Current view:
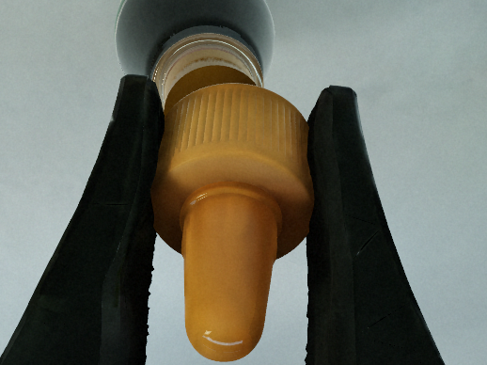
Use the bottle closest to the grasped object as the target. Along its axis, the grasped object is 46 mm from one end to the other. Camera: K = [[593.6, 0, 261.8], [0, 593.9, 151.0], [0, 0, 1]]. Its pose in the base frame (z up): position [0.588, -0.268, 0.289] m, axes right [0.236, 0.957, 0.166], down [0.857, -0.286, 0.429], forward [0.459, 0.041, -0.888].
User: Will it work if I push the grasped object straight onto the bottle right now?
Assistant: No. Tilt the grasped object's tail end 12 deg to the right and 12 deg nearer to the camera, pivoting on its leading end. Shift the grasped object 2.6 mm to the left and 4.6 mm further from the camera. Then guide it straight on.
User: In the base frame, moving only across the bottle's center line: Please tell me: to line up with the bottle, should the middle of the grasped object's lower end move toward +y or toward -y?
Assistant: -y
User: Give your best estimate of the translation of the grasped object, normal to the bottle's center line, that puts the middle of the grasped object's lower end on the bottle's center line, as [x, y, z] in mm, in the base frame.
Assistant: [4.5, -2.7, 0.0]
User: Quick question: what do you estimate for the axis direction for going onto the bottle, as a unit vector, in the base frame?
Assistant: [0.00, 0.00, -1.00]
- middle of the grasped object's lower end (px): (235, 146)
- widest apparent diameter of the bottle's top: 101 px
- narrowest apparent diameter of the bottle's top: 93 px
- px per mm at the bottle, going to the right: 4.0
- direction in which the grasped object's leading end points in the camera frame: [0.01, -0.64, 0.77]
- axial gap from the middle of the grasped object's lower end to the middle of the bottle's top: 30.2 mm
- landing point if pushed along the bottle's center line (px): (220, 94)
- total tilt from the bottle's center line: 17 deg
